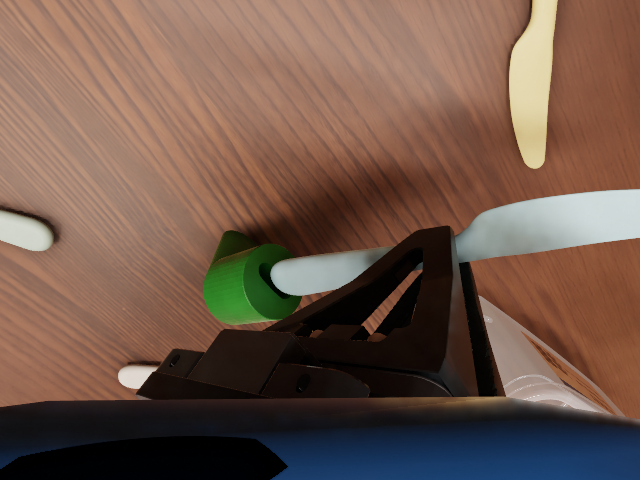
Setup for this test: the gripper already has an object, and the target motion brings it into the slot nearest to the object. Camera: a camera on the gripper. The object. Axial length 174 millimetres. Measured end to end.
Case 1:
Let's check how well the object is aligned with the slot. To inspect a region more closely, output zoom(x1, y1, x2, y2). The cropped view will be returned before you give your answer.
zoom(190, 170, 360, 340)
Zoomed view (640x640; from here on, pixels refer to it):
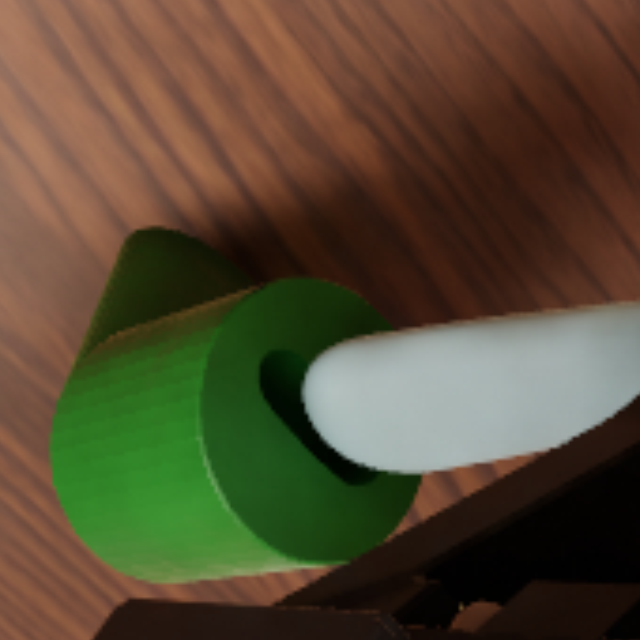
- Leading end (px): [320, 417]
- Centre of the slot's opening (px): [321, 418]
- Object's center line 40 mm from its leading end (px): [571, 376]
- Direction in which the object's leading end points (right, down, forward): [-0.81, 0.18, 0.56]
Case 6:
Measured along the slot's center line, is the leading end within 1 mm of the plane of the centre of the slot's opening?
Yes
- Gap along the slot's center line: 0.2 mm
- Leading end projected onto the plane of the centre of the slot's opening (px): [319, 418]
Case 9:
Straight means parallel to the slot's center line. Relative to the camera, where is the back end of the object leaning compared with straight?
Away from the camera
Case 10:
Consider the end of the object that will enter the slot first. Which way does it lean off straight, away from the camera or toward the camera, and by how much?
Toward the camera, 10°
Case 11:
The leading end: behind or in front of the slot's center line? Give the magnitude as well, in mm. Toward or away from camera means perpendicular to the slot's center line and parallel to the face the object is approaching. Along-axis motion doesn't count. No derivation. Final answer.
In front, 0.3 mm
